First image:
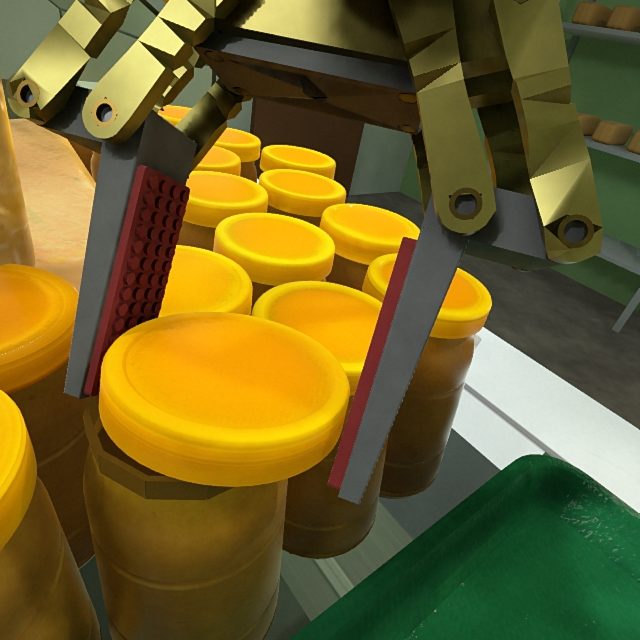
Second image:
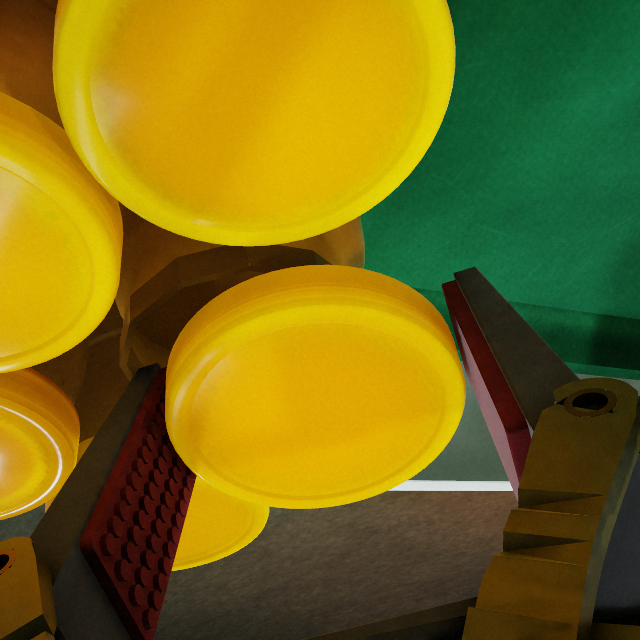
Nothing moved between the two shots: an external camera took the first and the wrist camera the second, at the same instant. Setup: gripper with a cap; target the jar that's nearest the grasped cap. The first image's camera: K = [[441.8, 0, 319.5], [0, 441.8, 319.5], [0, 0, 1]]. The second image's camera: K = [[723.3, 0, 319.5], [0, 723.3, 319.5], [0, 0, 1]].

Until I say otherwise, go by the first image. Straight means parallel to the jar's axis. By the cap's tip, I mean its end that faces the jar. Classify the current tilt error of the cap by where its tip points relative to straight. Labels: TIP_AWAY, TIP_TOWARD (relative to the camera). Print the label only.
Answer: TIP_TOWARD

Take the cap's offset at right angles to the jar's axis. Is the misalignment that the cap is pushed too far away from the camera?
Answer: No

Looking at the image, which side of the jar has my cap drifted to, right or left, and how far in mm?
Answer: Right, 9.6 mm

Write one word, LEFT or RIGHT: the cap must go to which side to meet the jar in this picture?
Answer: LEFT

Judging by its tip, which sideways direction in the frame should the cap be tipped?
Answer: Right

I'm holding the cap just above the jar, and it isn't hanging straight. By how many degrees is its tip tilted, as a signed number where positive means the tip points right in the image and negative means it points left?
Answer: -3.3°

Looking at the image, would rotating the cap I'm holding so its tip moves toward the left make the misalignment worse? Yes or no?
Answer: Yes
